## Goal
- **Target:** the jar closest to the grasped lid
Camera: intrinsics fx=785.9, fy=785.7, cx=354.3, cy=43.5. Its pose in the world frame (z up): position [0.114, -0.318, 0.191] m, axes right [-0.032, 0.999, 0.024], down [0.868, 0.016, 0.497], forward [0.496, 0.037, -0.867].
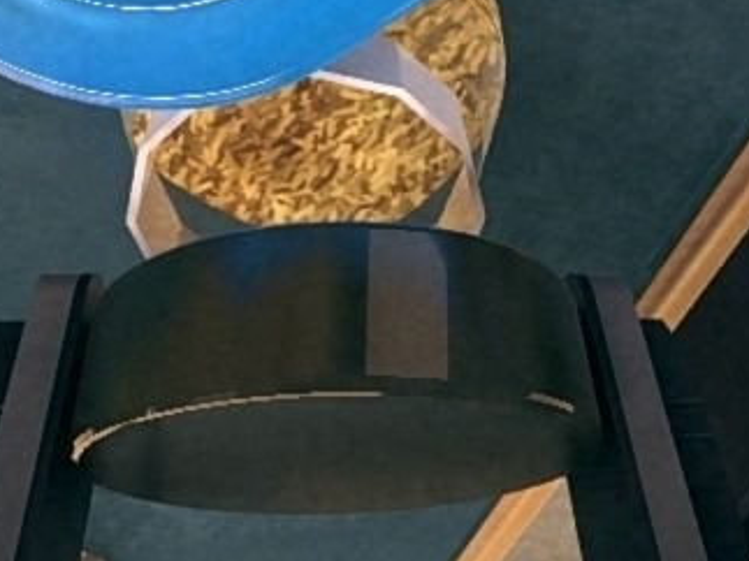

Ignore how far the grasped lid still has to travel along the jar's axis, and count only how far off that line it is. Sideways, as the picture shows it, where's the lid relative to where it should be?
Too far right
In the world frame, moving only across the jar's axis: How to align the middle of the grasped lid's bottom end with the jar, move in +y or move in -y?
-y
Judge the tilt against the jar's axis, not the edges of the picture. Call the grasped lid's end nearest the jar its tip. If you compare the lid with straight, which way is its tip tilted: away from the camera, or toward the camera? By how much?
Toward the camera, 20 degrees
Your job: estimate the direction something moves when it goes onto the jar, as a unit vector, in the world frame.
[0.00, 0.00, -1.00]
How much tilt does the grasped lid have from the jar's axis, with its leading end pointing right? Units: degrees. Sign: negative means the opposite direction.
-1
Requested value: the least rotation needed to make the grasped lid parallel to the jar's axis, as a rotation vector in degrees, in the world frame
[1, -20, 0]
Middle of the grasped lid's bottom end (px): x=336, y=326
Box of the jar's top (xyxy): [128, 70, 484, 339]
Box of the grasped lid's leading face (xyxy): [95, 216, 573, 395]
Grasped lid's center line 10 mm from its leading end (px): x=337, y=403
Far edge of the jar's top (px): x=306, y=340
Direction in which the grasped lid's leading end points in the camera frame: [-0.03, -0.77, 0.64]
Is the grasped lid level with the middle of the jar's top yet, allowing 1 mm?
No
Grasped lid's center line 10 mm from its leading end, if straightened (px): x=336, y=390
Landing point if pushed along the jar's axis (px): x=335, y=218
